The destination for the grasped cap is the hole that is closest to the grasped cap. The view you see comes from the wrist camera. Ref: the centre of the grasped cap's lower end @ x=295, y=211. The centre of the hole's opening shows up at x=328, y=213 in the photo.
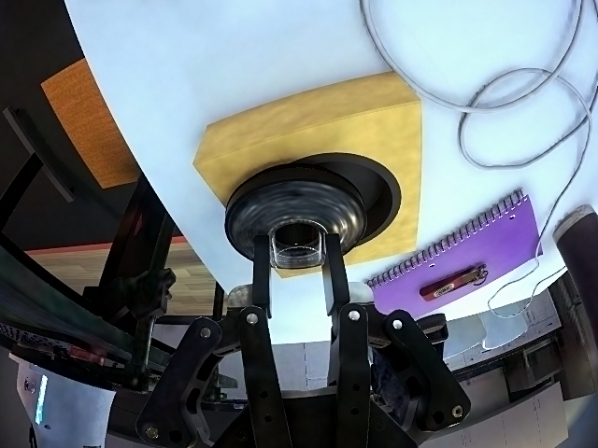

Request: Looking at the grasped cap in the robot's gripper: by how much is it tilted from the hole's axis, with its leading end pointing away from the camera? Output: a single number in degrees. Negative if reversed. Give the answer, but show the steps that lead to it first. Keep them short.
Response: Leading end at x=295, y=211
30 mm back along its center line: x=297, y=255
If it were straight, that would be at x=297, y=256
The difference has a component of 1.0 px towards the camera
At about 1.05 px/mm, that's 1.0 / 1.05 = 1.0 mm
Its back end leans asin(1.0 / 30) = 2° that way, so its leading end points away from the camera
Final answer: 2

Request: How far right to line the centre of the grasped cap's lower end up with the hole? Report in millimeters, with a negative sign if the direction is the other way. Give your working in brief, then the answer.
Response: Leading end at x=295, y=211, hole at x=328, y=213
Gap along the axis ≈ 1.8 mm
Pushed straight in, it lands at x=295, y=209
Its miss has a component of 33.0 px left
Scale that way ≈ 1.71 px/mm
Offset = 33.0 / 1.71 = 19.3 mm
Final answer: 19.3

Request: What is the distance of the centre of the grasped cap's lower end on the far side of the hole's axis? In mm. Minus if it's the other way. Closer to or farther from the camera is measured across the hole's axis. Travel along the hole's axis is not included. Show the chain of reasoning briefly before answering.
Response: Leading end at x=295, y=211, hole at x=328, y=213
Gap along the axis ≈ 1.8 mm
Pushed straight in, it lands at x=295, y=209
Its miss has a component of 7.6 px towards the camera
Scale that way ≈ 1.12 px/mm
Offset = 7.6 / 1.12 = 6.8 mm
Final answer: -6.8

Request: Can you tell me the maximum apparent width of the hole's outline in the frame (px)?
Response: 131 px

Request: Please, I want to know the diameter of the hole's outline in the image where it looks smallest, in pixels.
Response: 86 px

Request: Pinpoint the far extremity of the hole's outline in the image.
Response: x=329, y=249

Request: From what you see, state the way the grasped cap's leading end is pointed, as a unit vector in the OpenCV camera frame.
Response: [-0.05, -0.76, 0.64]
